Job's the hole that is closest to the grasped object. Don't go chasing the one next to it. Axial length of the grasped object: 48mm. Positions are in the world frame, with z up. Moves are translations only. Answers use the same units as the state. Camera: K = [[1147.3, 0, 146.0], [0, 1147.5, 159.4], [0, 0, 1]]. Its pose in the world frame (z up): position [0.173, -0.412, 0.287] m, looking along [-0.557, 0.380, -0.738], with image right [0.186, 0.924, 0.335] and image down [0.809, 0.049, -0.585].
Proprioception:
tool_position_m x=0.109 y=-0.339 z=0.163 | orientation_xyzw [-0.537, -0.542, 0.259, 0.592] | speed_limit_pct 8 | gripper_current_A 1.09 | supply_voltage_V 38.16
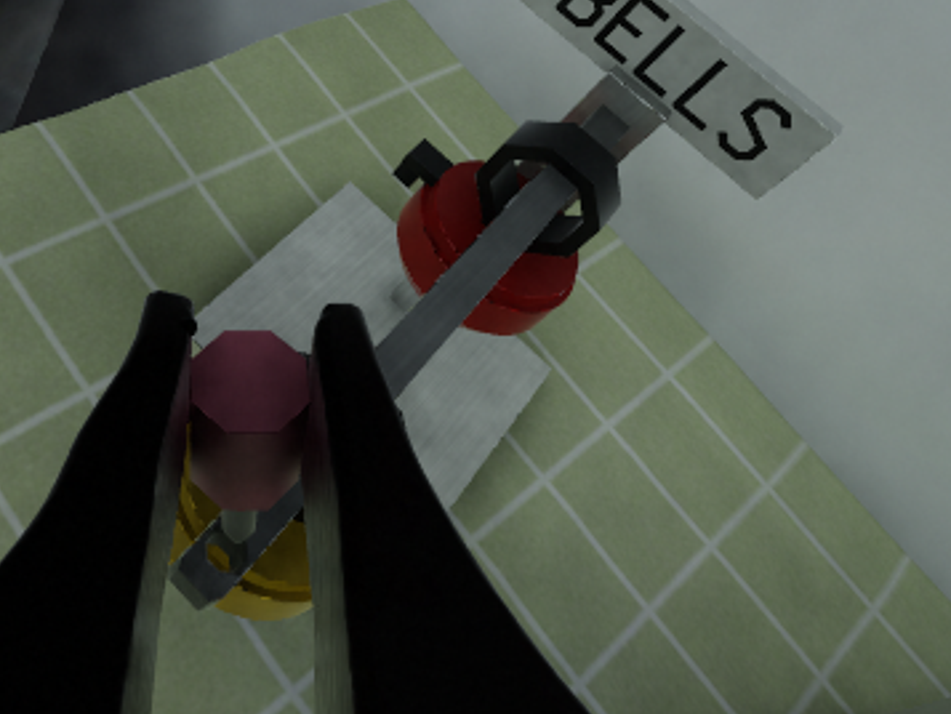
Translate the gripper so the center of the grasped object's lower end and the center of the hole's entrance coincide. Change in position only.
x=0.001 y=0.000 z=-0.005
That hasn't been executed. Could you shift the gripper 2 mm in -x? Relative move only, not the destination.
x=-0.002 y=0.000 z=0.000
